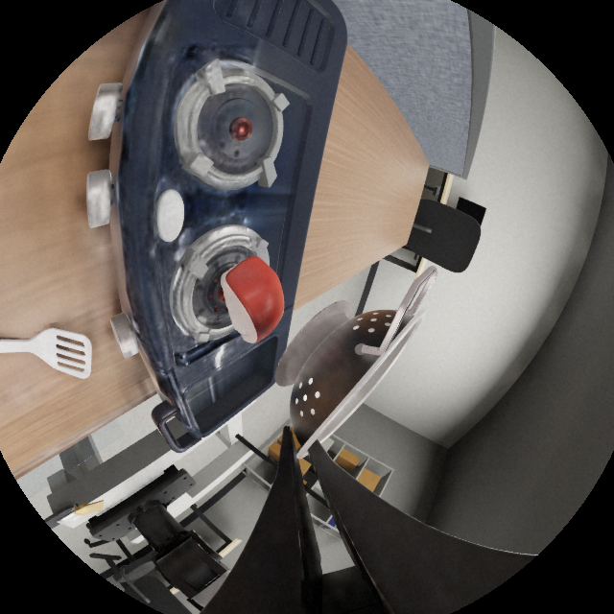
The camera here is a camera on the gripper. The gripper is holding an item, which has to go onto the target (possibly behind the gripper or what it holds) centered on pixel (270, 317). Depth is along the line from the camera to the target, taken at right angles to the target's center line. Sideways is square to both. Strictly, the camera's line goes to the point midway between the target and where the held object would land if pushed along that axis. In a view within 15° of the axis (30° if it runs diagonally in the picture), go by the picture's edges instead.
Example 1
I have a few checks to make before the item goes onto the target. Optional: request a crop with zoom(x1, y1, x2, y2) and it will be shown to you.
zoom(230, 250, 410, 430)
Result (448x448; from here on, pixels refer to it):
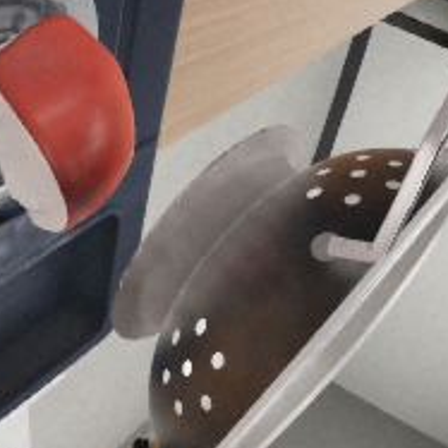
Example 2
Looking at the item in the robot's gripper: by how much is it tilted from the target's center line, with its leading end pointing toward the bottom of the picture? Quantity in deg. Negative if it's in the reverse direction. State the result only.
-9.4
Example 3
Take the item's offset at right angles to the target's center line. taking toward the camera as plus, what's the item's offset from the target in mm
-8.1 mm
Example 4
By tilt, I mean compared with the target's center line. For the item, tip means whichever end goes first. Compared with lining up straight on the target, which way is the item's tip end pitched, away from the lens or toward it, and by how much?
Away from the lens, 1.8°
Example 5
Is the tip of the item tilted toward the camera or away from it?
away
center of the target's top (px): x=99, y=168
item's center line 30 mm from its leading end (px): x=315, y=324
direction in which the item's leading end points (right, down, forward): [-0.70, -0.55, 0.46]
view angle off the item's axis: 70.2 degrees
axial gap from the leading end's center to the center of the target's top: 29.6 mm
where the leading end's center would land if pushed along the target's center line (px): x=114, y=177
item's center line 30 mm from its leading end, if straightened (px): x=329, y=305
